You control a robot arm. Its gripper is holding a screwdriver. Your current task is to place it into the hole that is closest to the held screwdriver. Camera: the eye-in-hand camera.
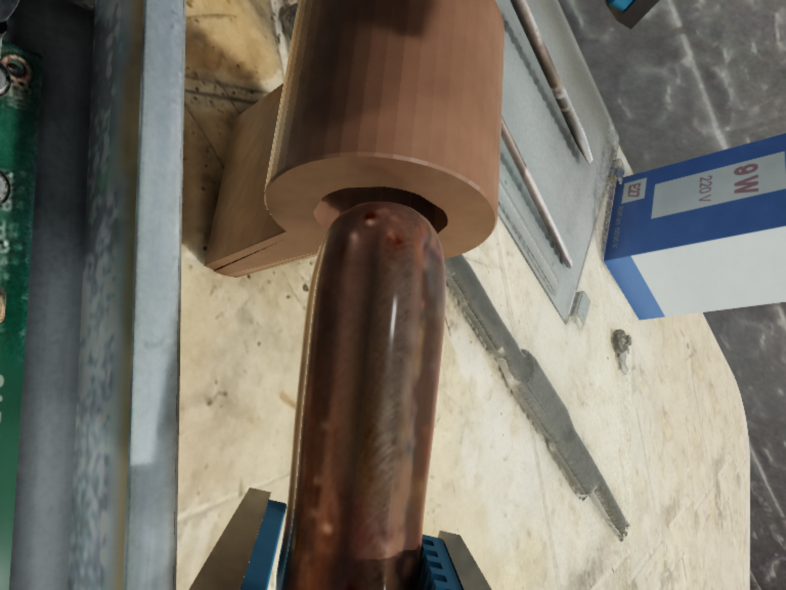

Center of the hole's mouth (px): (380, 218)
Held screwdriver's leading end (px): (385, 211)
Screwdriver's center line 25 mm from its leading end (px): (372, 337)
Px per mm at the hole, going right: 4.6
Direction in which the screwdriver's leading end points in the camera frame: [0.09, -0.94, 0.32]
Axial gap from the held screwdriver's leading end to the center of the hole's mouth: 6.0 mm
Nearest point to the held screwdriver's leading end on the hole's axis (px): (377, 243)
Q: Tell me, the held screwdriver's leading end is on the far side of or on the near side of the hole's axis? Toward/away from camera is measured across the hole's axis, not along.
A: Near side
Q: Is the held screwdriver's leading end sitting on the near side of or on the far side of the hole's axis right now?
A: Near side
